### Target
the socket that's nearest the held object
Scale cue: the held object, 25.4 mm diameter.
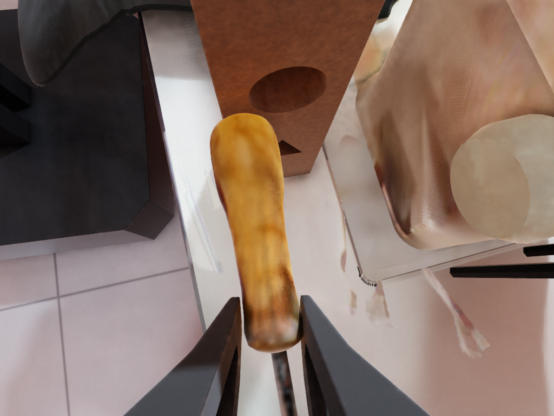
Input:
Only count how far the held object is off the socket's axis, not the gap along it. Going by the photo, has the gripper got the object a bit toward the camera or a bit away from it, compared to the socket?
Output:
A bit away from the camera, 1.7 mm.
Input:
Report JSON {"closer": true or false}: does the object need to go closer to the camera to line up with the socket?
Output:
{"closer": true}
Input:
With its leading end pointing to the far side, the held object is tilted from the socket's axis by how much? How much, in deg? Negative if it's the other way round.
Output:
4
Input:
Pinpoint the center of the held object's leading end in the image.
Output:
[240, 121]
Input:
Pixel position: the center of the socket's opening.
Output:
[288, 92]
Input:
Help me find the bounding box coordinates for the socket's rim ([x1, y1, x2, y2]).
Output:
[248, 66, 327, 112]
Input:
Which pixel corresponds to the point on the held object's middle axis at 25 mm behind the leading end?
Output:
[250, 182]
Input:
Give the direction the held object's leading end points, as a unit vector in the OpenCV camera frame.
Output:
[-0.17, -0.95, 0.26]
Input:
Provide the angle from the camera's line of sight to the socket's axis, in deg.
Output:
60
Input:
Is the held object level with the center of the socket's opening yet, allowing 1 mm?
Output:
No
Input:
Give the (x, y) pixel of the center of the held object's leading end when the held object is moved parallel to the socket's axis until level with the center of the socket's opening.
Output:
[237, 105]
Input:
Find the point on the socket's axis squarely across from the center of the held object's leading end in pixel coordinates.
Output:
[291, 109]
